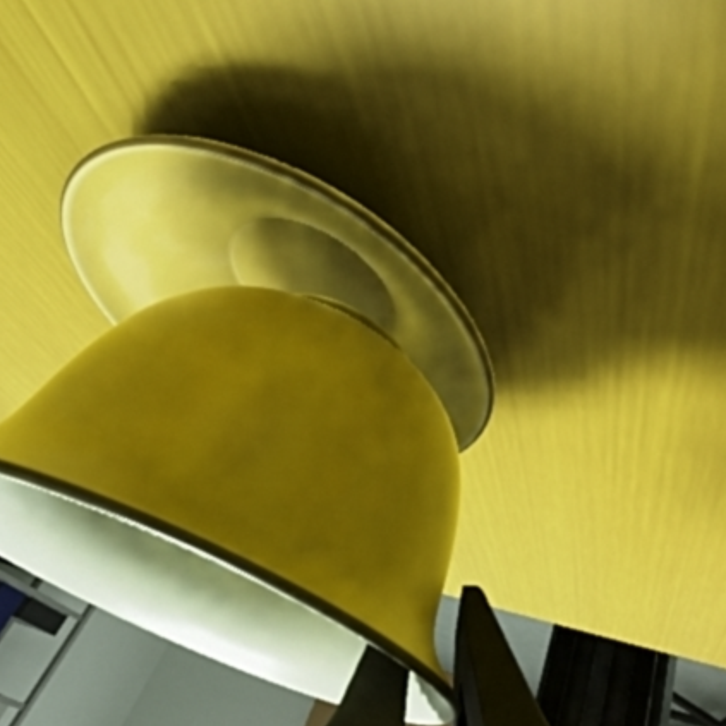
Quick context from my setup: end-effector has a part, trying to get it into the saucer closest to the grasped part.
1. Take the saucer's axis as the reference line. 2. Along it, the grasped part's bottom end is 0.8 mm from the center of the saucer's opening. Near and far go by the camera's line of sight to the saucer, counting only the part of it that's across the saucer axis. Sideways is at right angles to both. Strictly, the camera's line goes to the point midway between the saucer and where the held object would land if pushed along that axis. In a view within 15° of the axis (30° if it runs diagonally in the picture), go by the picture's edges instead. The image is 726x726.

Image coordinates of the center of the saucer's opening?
(278, 345)
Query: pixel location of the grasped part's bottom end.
(337, 351)
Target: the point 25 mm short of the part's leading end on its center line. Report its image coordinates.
(281, 453)
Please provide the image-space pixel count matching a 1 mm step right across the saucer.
4.9
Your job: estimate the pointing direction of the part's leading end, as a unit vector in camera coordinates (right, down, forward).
[0.31, -0.79, 0.53]
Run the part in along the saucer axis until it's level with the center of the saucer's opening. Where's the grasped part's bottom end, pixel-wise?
(339, 348)
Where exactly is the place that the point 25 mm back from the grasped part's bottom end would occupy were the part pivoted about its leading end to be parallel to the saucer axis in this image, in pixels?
(280, 452)
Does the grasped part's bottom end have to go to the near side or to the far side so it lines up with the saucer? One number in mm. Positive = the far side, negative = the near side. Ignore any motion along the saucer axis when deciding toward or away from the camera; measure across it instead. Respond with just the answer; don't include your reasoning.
+11
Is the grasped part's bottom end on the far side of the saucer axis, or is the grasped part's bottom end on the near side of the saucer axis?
near side
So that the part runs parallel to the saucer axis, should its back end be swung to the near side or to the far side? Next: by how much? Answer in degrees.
near side, 1°
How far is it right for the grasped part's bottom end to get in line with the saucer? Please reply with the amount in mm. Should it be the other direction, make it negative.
-11
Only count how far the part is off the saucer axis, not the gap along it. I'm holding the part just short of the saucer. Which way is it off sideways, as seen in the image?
Right.
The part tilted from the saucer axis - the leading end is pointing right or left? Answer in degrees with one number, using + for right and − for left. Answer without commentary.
0
